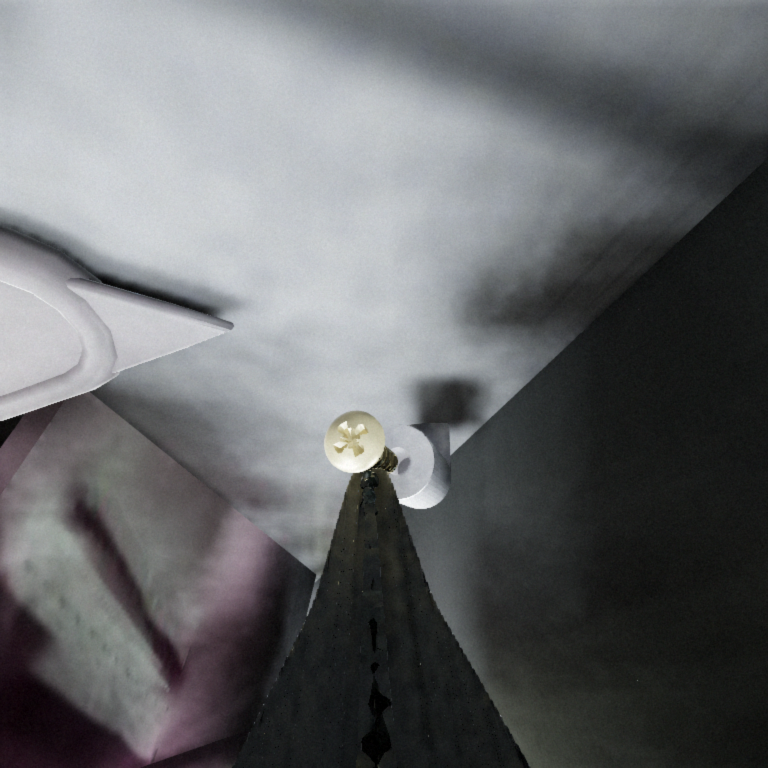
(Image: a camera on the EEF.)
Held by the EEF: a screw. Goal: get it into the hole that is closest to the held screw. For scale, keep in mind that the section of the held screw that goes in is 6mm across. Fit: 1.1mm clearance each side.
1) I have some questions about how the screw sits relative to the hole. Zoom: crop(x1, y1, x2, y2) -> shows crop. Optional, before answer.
crop(310, 410, 450, 550)
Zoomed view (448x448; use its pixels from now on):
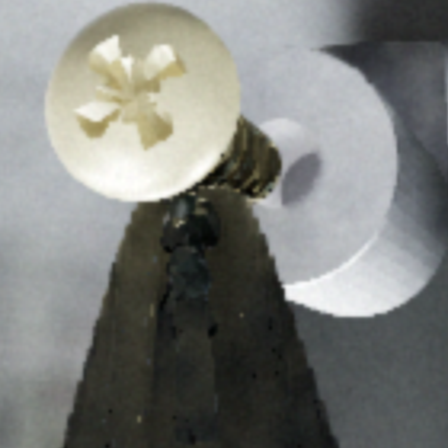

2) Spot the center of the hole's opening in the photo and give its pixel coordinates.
(279, 163)

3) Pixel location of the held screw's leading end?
(243, 166)

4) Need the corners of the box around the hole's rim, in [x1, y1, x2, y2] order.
[236, 119, 322, 207]

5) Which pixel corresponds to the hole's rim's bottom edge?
(279, 207)

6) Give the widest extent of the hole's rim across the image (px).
89 px

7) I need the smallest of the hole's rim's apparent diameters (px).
84 px

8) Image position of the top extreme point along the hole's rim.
(278, 119)

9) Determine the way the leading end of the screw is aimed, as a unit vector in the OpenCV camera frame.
[0.25, 0.32, 0.91]

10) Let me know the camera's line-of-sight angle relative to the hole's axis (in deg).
17°

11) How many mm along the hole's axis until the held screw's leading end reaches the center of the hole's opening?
22 mm

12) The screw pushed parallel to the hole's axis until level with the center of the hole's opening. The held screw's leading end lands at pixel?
(309, 208)

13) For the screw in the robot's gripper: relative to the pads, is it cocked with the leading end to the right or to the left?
Right

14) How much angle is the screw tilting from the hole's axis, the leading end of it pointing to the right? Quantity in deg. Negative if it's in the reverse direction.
-1

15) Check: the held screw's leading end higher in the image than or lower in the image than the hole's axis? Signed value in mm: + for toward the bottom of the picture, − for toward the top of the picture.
+4

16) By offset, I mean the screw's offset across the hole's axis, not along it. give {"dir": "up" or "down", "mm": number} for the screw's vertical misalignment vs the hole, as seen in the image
{"dir": "down", "mm": 4}

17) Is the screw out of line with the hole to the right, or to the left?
right

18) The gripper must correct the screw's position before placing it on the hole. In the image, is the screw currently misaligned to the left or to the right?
To the right

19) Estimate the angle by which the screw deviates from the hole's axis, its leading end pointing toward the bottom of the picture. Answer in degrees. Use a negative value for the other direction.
-1
